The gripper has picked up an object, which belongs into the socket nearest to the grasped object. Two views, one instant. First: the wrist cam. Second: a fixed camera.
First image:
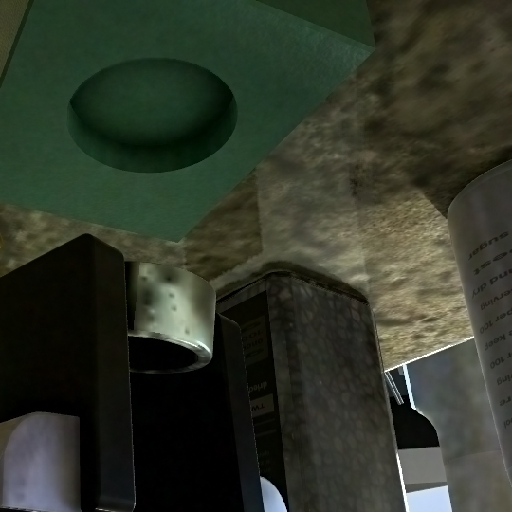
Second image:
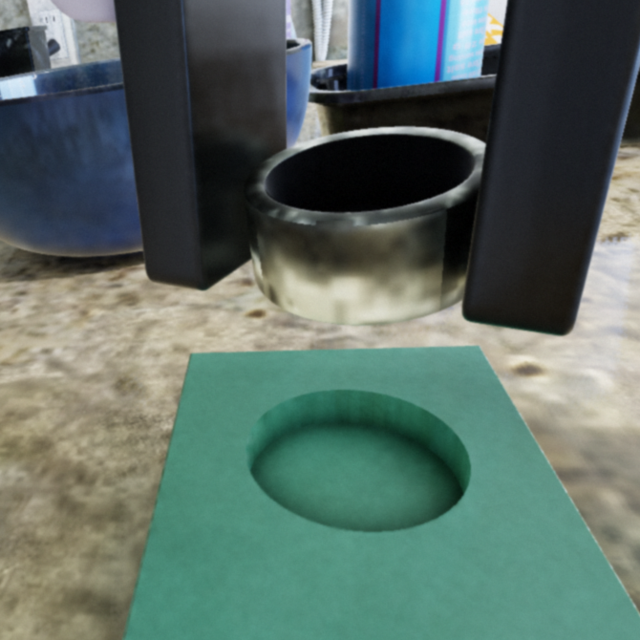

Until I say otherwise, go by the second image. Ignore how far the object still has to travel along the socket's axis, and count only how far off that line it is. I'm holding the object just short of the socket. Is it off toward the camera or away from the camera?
It's off toward the camera.
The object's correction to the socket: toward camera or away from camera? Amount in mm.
Away from camera, 4.9 mm.
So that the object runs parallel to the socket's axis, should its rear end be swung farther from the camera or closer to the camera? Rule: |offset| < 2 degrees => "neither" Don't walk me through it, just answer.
Farther
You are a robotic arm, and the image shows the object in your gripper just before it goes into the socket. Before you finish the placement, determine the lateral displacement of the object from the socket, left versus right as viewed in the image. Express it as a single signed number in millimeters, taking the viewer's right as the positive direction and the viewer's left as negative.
+0.7 mm
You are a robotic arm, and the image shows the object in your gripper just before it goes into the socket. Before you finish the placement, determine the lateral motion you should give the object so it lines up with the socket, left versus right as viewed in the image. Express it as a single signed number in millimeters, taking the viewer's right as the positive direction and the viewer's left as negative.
-0.7 mm
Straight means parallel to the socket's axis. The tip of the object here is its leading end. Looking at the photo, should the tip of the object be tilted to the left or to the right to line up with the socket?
To the left.
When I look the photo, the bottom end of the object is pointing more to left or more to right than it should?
right
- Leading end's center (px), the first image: [142, 289]
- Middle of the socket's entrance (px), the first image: [151, 121]
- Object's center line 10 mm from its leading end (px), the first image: [136, 348]
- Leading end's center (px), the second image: [364, 263]
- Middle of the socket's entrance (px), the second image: [351, 449]
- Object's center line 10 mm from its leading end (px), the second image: [363, 176]
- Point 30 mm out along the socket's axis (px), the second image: [357, 251]
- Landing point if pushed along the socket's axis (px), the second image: [356, 473]
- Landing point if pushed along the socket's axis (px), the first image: [140, 138]
